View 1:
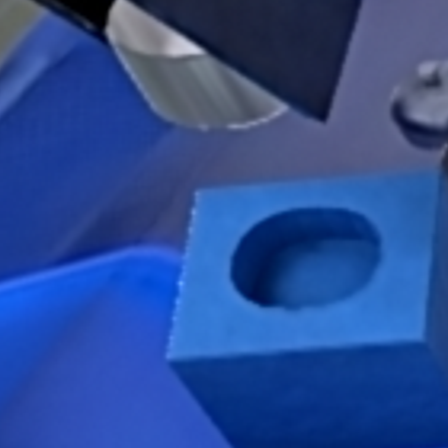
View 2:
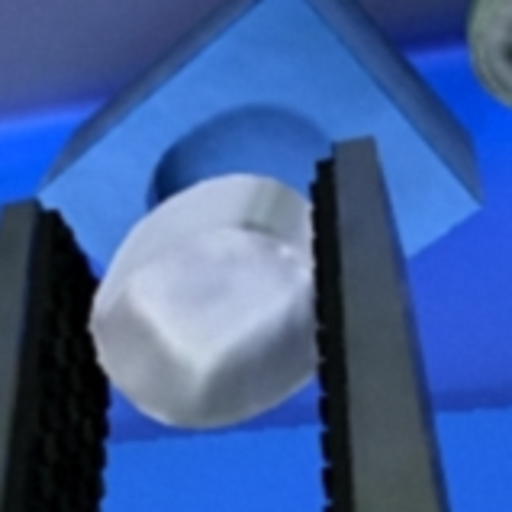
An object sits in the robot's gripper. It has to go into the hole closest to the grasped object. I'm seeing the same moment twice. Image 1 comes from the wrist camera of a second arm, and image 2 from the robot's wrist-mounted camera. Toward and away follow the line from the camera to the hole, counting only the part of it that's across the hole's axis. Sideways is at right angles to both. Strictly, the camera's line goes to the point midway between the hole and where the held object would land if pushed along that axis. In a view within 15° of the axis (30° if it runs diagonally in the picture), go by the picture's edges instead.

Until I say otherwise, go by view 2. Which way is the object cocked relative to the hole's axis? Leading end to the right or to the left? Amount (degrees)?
1° right

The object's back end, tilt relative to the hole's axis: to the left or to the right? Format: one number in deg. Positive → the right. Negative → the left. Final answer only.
-1

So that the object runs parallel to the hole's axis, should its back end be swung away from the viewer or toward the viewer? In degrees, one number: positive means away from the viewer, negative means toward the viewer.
0

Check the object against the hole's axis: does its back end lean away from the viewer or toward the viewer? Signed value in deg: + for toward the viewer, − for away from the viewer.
0

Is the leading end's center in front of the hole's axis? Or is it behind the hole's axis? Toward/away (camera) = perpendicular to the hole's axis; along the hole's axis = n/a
In front

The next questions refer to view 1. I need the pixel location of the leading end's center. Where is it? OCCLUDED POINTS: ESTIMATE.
(232, 81)

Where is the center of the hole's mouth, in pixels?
(306, 257)

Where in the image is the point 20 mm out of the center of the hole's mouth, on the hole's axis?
(257, 175)

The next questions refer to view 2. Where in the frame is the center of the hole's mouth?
(246, 196)

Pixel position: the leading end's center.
(227, 275)

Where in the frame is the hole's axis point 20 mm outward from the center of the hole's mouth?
(232, 250)

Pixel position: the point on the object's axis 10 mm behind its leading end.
(216, 312)

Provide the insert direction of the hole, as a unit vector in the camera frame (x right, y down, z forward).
[0.12, -0.43, 0.90]

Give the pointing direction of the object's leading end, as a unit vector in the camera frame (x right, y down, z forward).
[0.13, -0.43, 0.89]

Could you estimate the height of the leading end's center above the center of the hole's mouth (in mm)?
37.7

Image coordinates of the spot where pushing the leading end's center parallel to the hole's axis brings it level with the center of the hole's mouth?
(254, 168)

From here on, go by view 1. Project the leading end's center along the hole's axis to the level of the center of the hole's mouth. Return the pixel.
(326, 245)
